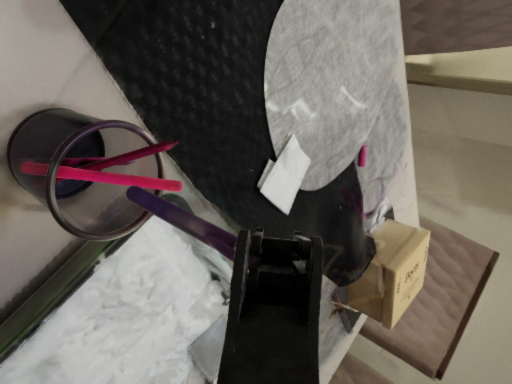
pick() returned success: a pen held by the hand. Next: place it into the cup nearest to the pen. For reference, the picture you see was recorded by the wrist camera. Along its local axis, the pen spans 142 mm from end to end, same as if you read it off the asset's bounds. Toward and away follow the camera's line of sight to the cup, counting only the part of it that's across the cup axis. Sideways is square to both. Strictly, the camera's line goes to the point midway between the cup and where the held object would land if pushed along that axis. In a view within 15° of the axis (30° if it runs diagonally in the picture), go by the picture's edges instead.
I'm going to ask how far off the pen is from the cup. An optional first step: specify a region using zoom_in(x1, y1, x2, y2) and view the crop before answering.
zoom_in(0, 60, 240, 300)
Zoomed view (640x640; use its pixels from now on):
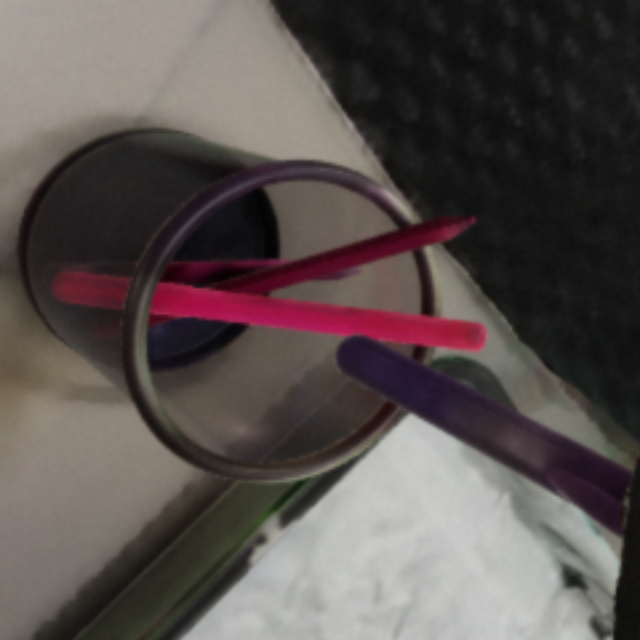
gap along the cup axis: 35.0 mm
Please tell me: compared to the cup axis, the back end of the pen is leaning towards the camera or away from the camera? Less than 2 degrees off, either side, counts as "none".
none
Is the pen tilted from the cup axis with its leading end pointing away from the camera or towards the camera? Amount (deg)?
away, 1 degree
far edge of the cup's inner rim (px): (410, 385)
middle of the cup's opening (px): (304, 328)
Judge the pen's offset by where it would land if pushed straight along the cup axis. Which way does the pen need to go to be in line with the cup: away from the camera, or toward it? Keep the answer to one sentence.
It needs to go away from the camera.
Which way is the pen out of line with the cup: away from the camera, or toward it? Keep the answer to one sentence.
It is out of line toward the camera.
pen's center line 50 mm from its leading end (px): (470, 417)
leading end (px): (350, 352)
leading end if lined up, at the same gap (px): (373, 365)
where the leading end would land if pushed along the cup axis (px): (281, 315)
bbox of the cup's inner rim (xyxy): [146, 178, 431, 469]
